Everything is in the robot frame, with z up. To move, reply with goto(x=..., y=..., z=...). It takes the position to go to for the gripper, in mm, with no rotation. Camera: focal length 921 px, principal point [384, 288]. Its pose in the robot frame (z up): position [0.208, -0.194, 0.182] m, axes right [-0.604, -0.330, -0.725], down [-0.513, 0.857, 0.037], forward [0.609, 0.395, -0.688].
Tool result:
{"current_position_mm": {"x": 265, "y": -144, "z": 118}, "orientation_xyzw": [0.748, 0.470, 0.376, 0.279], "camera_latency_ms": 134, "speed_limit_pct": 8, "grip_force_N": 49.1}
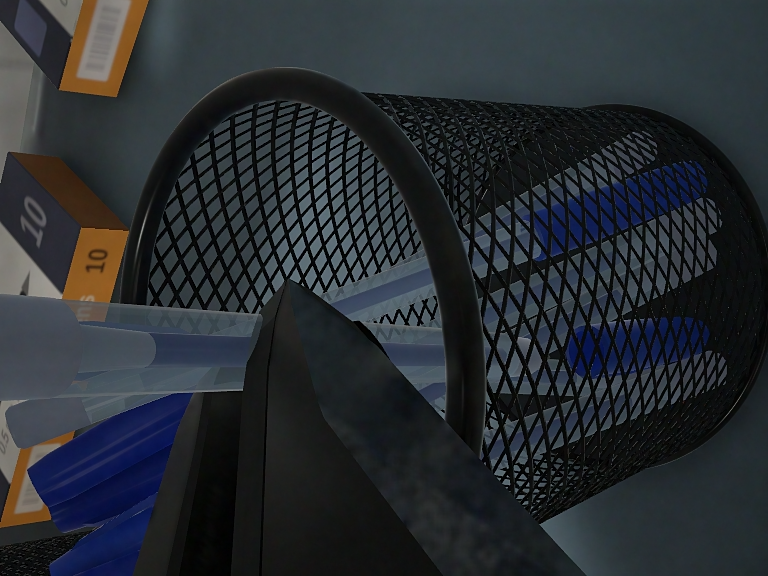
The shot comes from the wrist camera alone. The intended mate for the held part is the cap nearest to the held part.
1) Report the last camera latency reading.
134 ms

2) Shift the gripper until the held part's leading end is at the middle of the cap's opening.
goto(x=260, y=-148, z=115)

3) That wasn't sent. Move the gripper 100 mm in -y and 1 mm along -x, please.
goto(x=264, y=-244, z=118)
